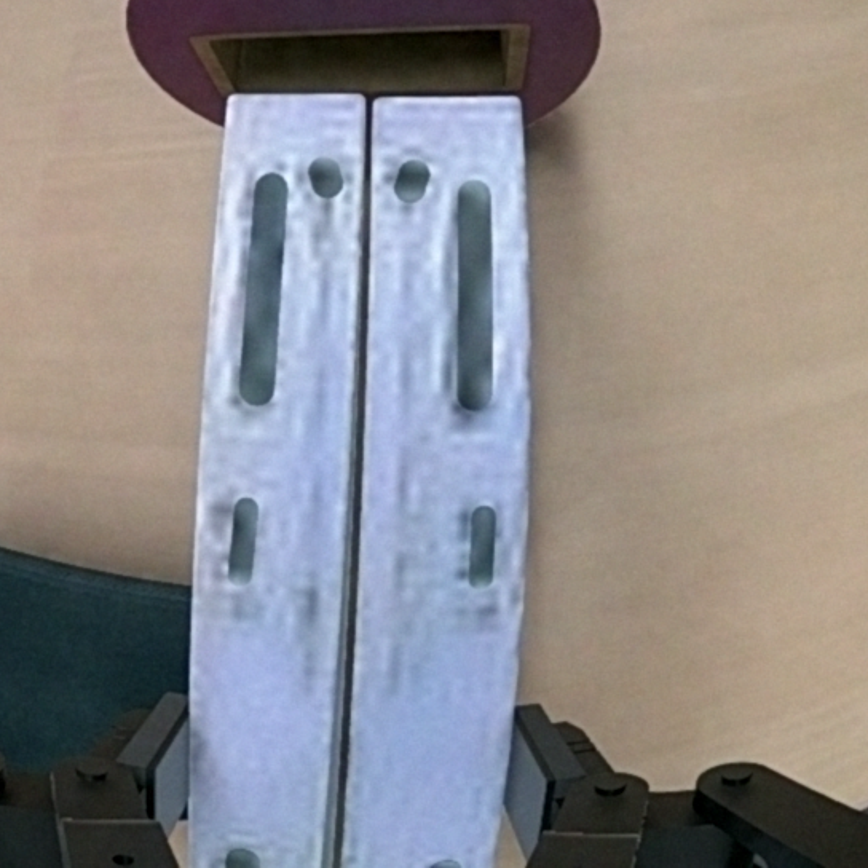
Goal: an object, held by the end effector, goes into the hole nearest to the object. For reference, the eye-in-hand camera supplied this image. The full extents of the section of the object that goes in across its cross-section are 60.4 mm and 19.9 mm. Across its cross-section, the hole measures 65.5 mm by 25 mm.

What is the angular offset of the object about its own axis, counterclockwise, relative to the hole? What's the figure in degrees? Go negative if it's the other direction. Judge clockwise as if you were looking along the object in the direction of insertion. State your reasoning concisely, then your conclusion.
Across its leading end, its midline runs from [236, 107] to [512, 112]
Matched to the hole, that would run from [240, 113] to [514, 105]
So it's rolled about 7° clockwise
Answer: -7
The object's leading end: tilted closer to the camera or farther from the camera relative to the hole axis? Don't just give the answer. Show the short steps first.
If it were straight, the object would be seen about 63° from end-on
It's seen about 68° from end-on
Its tail end leans 68 - 63 = 5° farther from the camera, so its leading end points closer to the camera
Answer: Closer
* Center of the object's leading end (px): [374, 110]
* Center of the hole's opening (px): [361, 64]
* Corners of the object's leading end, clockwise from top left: [229, 89], [521, 94], [503, 128], [243, 123]
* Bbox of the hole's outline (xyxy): [206, 28, 511, 94]
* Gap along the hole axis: 11.8 mm
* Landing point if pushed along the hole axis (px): [376, 63]
